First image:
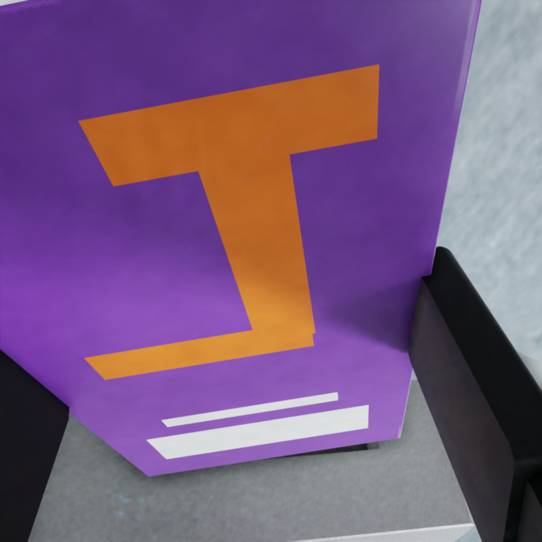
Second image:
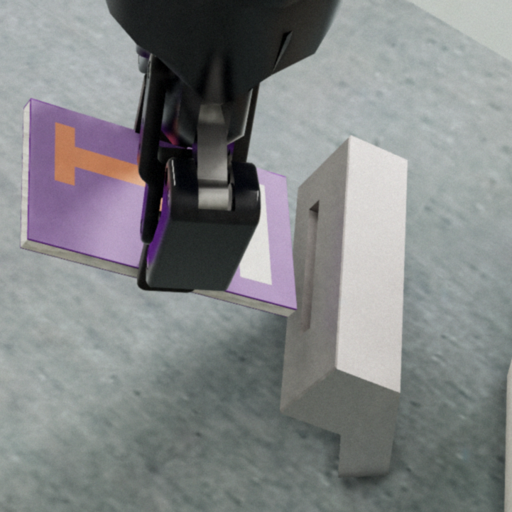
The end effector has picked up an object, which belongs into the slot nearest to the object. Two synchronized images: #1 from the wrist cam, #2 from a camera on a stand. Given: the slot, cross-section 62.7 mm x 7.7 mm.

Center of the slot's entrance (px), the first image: [263, 445]
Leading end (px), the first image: [271, 443]
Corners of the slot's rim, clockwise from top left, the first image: [146, 441], [373, 421], [380, 448], [145, 470]
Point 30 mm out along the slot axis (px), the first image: [262, 397]
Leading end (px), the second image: [287, 245]
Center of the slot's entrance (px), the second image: [309, 266]
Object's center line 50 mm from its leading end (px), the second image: [175, 213]
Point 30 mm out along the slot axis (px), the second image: [244, 240]
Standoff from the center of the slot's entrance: 13 mm
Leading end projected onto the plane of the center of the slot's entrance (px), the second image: [316, 257]
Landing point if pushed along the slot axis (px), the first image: [270, 461]

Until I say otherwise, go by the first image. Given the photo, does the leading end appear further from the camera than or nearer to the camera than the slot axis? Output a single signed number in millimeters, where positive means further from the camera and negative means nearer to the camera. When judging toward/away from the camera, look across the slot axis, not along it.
-5

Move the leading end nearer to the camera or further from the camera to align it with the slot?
Further

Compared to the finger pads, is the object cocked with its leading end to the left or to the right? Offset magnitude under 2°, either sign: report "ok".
ok

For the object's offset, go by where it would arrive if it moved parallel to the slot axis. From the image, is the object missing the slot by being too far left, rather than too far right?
No

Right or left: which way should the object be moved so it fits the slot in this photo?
left

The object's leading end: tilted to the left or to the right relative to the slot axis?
Right

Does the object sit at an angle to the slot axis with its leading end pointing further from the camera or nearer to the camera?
Further

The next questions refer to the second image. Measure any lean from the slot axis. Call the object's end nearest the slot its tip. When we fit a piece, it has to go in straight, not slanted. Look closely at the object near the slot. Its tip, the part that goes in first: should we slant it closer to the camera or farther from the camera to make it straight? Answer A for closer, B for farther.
A

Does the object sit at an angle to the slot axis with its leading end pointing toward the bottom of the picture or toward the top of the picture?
Up

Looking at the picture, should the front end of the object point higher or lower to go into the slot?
lower
